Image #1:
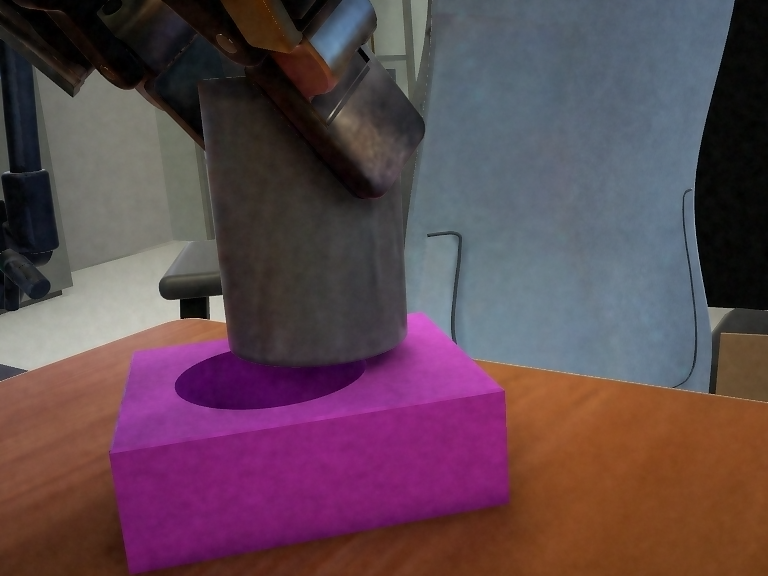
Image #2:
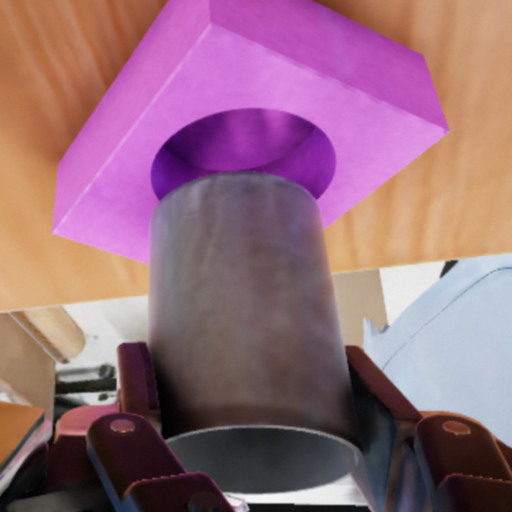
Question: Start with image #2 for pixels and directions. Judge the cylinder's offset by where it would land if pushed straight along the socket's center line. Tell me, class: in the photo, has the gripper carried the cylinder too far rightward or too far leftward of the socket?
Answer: It has carried it too far leftward.

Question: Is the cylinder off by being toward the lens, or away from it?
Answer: Away from the lens, 13 mm.

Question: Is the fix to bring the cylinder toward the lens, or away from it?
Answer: Toward the lens, 13 mm.
